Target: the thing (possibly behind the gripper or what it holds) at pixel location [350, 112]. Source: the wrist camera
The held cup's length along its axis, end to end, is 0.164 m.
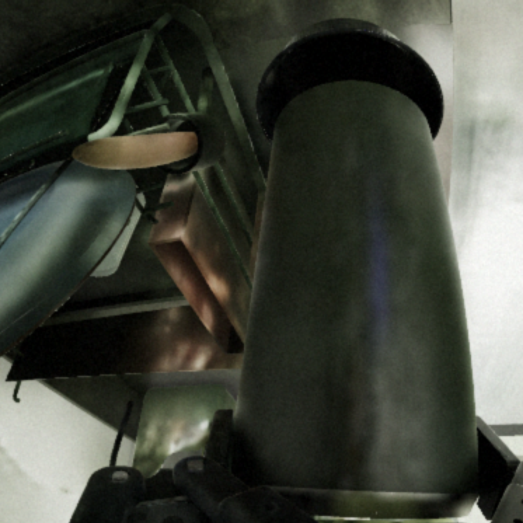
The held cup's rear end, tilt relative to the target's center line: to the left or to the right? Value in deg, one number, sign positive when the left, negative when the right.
2

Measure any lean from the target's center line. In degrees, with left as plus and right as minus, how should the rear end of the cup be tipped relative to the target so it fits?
-2°

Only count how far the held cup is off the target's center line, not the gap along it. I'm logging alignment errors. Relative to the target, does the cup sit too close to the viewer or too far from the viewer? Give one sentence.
It sits too far from the viewer.

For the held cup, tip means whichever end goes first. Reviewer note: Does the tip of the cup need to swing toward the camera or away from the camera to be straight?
The tip needs to swing 11° away from the camera.

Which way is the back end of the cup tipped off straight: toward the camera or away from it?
The back end is tipped away from the camera.
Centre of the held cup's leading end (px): (352, 138)
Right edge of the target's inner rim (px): (439, 109)
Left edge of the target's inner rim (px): (262, 121)
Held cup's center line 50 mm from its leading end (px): (357, 226)
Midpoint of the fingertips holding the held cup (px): (346, 423)
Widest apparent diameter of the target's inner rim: 178 px
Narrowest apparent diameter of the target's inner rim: 143 px
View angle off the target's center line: 31°
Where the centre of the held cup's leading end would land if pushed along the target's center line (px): (351, 127)
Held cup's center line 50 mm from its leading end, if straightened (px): (359, 211)
